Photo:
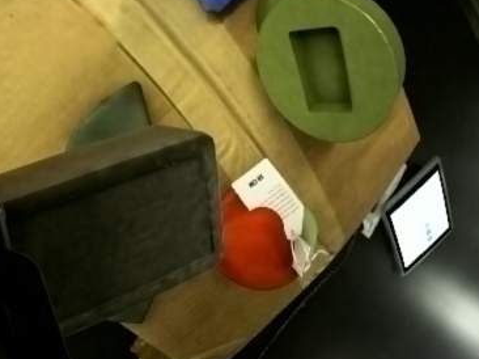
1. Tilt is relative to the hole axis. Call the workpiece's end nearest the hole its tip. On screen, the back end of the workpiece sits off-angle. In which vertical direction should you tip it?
Down

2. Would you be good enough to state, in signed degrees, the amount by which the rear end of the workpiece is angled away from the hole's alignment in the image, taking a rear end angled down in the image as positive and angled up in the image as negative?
-2°

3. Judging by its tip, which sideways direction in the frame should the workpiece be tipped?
Left

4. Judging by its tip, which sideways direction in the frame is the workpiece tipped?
Right

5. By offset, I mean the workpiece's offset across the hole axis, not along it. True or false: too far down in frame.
True

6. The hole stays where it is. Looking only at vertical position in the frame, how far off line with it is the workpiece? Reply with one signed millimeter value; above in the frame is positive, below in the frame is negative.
-2 mm
